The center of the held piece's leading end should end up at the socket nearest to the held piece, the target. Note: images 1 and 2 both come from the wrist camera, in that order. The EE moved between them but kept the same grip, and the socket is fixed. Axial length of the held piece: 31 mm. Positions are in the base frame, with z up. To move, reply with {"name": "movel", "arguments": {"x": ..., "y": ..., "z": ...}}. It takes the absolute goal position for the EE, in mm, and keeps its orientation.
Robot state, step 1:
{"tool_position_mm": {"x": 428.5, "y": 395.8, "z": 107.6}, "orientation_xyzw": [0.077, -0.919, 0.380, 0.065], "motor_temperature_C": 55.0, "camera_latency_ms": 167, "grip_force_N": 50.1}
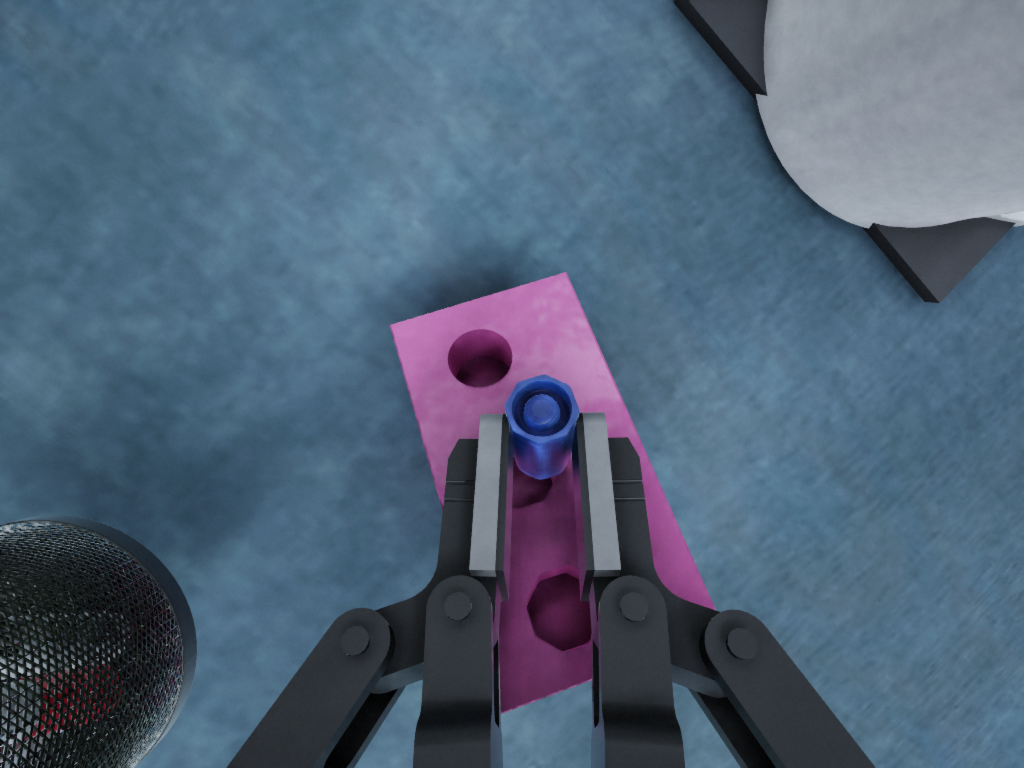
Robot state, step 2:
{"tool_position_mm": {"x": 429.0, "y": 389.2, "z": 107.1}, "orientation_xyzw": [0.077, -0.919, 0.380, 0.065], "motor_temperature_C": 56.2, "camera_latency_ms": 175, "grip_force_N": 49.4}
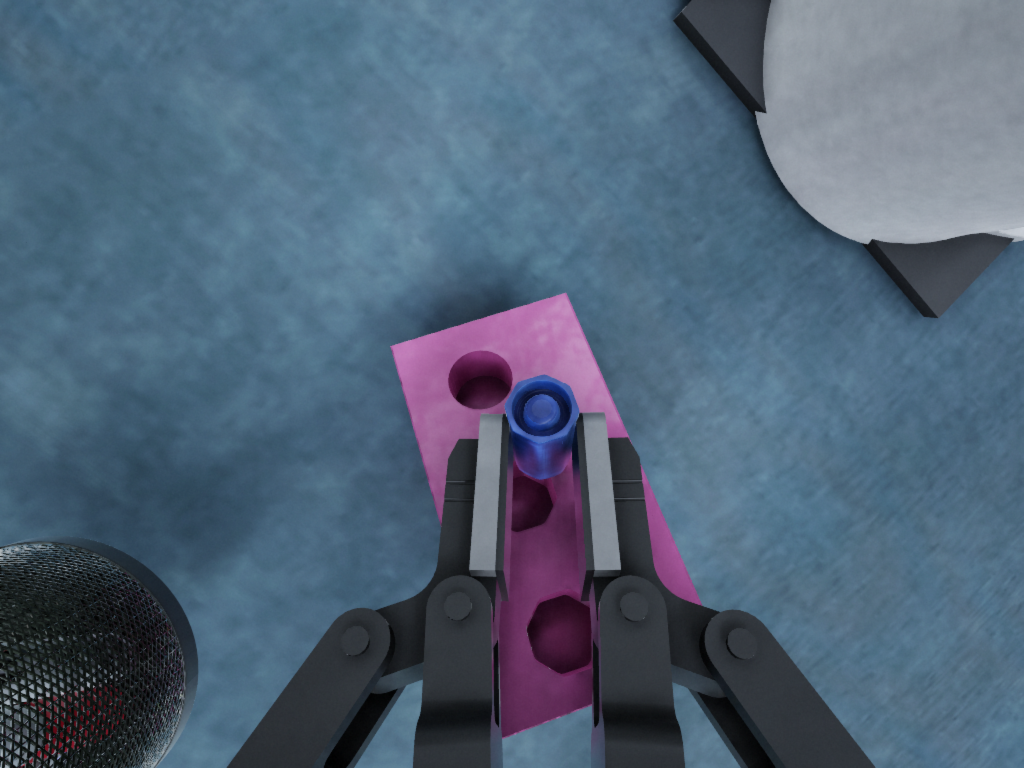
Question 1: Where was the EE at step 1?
{"x": 428.5, "y": 395.8, "z": 107.6}
